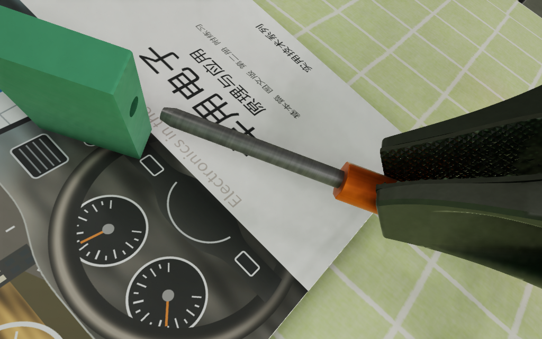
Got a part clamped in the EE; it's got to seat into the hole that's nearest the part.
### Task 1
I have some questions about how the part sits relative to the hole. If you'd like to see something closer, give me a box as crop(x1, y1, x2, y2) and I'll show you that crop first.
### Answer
crop(80, 0, 270, 190)
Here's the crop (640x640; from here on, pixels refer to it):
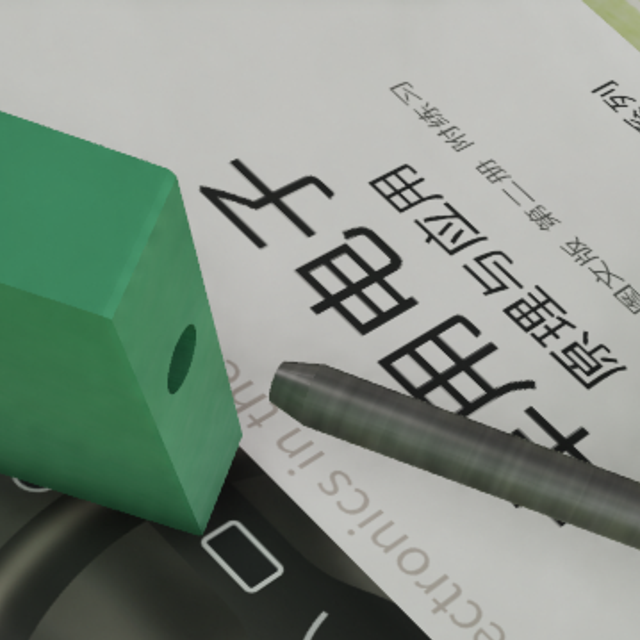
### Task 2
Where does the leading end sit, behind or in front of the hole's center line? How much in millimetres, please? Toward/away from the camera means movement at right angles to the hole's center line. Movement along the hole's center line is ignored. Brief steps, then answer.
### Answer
Leading end at (277, 381), hole at (182, 359)
Gap along the axis ≈ 9.1 mm
Pushed straight in, it lands at (180, 349)
Its miss has a component of 4.5 px toward the viewer
Scale that way ≈ 3.03 px/mm
Offset = 4.5 / 3.03 = 1.5 mm
Final answer: 1.5 mm in front
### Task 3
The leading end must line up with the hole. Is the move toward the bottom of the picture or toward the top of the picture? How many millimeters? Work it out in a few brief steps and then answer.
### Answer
Leading end at (277, 381), hole at (182, 359)
Gap along the axis ≈ 9.1 mm
Pushed straight in, it lands at (180, 349)
Its miss has a component of 8.7 px toward the top of the picture
Scale that way ≈ 10.92 px/mm
Offset = 8.7 / 10.92 = 0.8 mm
Final answer: 0.8 mm down
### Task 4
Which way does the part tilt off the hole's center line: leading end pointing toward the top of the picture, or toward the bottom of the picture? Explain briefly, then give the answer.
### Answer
Leading end at (277, 381)
30 mm back along its center line: (584, 495)
If it were straight, that would be at (587, 483)
The difference has a component of 12.8 px toward the bottom of the picture
At about 10.62 px/mm, that's 12.8 / 10.62 = 1.2 mm
Its tail end leans asin(1.2 / 30) = 2° that way, so its leading end points toward the top of the picture
Final answer: Up
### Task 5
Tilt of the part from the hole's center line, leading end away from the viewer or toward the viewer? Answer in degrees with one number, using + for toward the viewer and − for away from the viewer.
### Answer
-3
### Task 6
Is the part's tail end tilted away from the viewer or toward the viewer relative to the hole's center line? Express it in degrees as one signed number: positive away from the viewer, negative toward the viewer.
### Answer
-3
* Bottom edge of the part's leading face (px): (269, 406)
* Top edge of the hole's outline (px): (192, 324)
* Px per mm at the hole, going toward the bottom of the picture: 10.8
